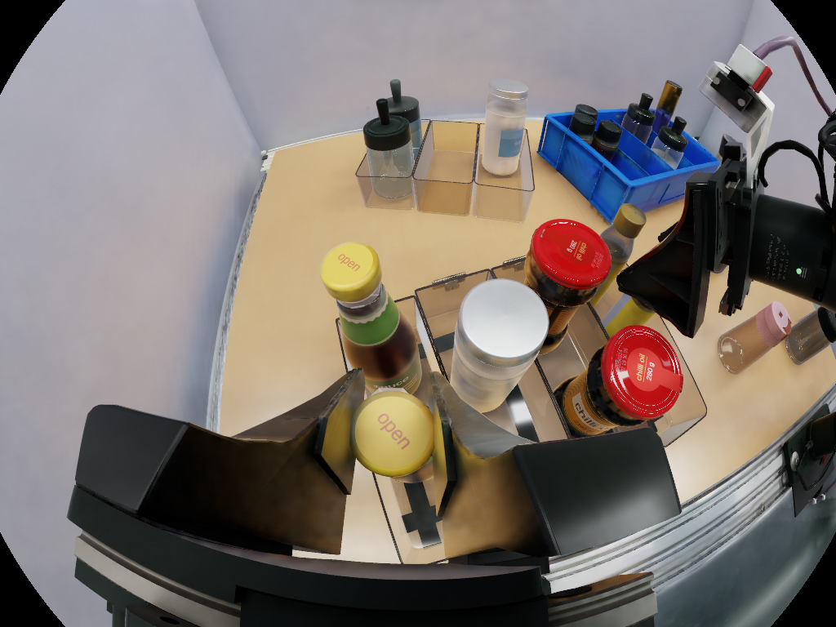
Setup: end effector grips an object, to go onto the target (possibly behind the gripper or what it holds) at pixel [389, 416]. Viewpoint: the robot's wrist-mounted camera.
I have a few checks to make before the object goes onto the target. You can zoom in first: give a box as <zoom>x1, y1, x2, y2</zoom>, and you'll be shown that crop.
<zoom>320, 360, 510, 550</zoom>
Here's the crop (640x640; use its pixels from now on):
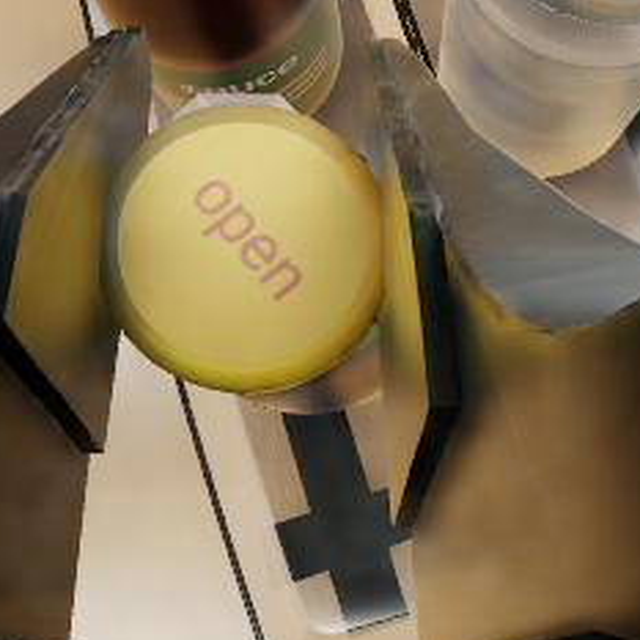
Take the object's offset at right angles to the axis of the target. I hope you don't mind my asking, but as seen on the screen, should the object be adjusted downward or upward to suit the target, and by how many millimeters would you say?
Upward, 8.7 mm
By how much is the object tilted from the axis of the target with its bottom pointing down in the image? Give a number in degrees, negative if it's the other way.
1
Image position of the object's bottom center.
(247, 258)
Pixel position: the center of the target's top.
(235, 190)
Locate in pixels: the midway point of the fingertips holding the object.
(252, 29)
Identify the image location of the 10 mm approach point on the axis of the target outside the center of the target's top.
(222, 174)
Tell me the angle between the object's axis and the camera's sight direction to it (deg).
8
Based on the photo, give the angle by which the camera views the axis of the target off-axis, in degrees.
14
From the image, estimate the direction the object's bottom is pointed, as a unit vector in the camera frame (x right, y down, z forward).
[-0.03, 0.49, 0.87]
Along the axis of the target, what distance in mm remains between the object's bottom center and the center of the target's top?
Can't tell exactly from nearly end-on: roughly 0 to 12 mm. A look from the side would help.
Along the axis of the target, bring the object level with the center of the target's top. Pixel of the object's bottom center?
(249, 260)
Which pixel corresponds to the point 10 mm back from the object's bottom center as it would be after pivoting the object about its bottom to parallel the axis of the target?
(234, 247)
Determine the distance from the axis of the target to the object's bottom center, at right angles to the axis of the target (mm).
9.0
